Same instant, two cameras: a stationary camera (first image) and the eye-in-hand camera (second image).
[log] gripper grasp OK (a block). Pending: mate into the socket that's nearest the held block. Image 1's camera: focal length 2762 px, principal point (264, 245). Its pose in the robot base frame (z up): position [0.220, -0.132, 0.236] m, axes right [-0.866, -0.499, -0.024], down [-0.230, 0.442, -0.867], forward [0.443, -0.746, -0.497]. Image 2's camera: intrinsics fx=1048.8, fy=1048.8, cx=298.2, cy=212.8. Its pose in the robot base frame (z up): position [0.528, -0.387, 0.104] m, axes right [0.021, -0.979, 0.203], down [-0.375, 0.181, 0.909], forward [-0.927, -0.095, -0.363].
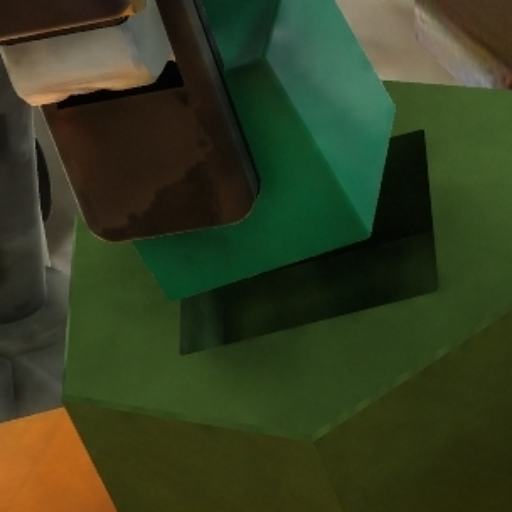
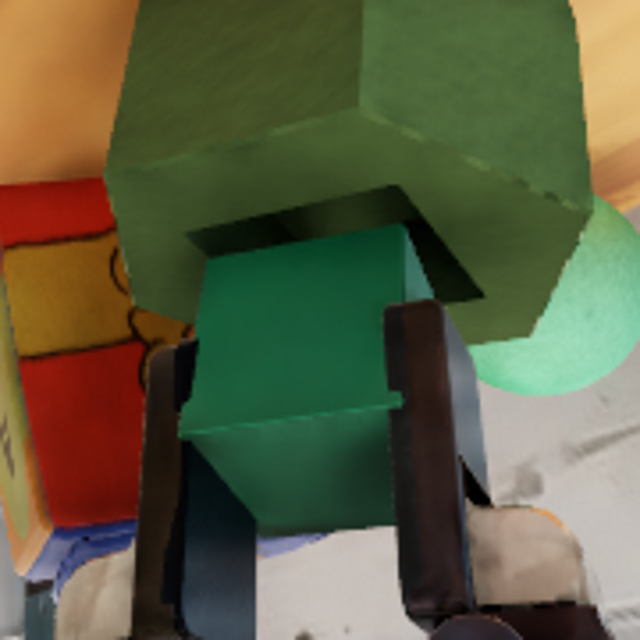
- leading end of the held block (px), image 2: (334, 302)
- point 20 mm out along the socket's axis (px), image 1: (258, 123)
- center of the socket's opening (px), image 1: (305, 239)
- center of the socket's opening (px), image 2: (339, 266)

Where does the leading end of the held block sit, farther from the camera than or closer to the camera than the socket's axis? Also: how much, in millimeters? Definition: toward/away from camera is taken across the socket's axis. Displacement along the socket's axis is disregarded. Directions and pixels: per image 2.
closer, 0.6 mm
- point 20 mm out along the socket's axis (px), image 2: (331, 389)

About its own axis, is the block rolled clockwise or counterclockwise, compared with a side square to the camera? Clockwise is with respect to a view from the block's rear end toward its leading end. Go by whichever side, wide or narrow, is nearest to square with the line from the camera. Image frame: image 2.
counterclockwise
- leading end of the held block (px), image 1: (285, 204)
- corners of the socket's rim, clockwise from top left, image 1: (183, 192), (424, 128), (439, 291), (179, 356)
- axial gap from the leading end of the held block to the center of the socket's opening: 6.4 mm
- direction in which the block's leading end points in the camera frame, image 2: [0.07, -0.73, 0.68]

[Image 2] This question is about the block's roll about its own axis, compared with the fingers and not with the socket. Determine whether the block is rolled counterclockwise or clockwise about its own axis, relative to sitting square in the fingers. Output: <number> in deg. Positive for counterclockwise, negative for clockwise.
-1
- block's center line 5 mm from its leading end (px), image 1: (267, 175)
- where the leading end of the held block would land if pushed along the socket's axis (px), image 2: (336, 264)
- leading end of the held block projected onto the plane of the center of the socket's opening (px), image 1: (300, 240)

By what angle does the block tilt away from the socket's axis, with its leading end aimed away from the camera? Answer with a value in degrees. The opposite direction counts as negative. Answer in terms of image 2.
11

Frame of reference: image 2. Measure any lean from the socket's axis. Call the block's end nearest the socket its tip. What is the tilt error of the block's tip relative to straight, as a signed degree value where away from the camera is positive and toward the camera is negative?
+11°
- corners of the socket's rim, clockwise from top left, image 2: (181, 233), (397, 183), (487, 298), (293, 331)

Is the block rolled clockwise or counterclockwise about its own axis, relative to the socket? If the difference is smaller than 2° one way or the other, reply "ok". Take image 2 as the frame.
clockwise

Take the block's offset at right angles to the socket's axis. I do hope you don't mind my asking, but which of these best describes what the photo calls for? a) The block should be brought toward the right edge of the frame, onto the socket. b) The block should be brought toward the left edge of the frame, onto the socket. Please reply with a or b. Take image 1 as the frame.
a

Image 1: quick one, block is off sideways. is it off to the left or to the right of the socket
to the left
